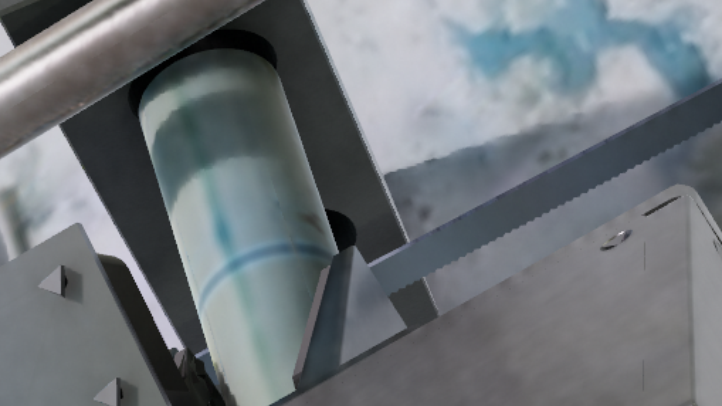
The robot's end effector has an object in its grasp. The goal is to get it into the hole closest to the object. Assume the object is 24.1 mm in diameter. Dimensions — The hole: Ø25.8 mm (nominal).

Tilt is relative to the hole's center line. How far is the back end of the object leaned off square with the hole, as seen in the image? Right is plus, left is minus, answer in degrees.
-2°
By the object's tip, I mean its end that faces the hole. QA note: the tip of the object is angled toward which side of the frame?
Right
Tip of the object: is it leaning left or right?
Right.
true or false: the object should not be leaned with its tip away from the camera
true
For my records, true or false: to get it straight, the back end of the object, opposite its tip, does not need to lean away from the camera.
False
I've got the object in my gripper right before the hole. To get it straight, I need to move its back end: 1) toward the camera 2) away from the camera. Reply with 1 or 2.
2
